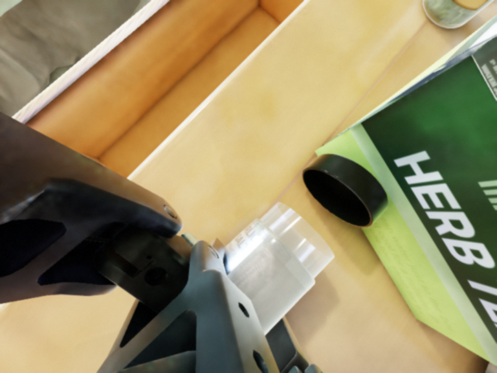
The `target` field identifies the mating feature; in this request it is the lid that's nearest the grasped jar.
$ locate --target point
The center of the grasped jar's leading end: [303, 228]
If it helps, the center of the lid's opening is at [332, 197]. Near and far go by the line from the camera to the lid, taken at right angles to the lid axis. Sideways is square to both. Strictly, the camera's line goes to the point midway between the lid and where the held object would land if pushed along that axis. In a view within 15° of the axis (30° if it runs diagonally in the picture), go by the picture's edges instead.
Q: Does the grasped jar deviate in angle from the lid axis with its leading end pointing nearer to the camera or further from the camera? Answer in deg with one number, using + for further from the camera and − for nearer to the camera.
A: 0
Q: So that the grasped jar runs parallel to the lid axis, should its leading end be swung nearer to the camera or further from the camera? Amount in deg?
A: 0°
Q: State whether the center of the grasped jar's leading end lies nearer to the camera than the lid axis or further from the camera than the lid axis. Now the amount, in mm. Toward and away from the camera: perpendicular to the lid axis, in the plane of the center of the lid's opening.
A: 1.0 mm nearer
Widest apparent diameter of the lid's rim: 82 px
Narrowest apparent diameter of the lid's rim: 30 px
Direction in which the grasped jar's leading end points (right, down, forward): [0.74, -0.66, 0.12]
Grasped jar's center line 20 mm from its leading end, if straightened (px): [276, 255]
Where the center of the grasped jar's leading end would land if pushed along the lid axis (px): [333, 198]
